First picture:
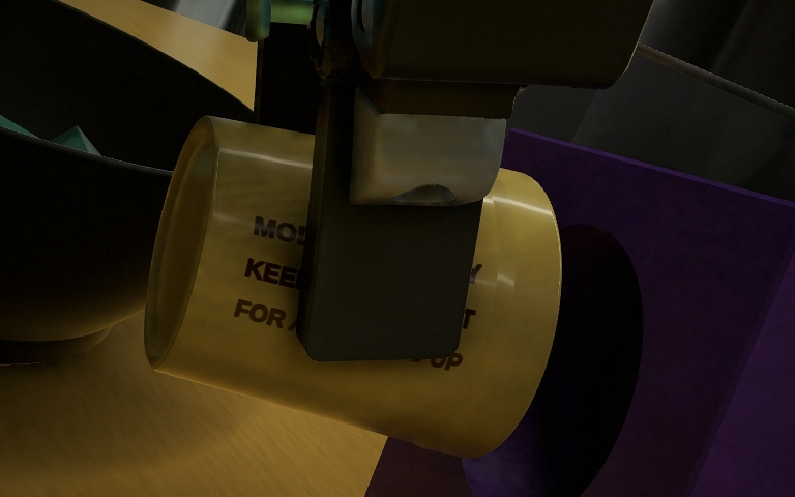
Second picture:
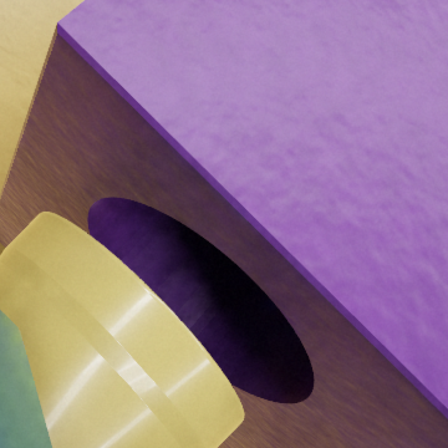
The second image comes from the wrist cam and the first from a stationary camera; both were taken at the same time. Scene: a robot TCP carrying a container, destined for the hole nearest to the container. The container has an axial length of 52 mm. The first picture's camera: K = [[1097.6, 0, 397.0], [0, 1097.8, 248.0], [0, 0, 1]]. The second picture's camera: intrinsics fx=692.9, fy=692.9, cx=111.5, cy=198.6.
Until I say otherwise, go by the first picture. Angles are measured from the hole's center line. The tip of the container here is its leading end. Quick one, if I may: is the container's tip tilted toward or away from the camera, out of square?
Toward

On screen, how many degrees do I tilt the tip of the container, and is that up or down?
6°, down

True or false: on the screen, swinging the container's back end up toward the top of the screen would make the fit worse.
False

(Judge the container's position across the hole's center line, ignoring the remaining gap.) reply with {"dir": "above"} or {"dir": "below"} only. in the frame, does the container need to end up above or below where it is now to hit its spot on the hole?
{"dir": "below"}

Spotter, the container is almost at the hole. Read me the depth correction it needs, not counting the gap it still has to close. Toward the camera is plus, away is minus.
+5.3 mm
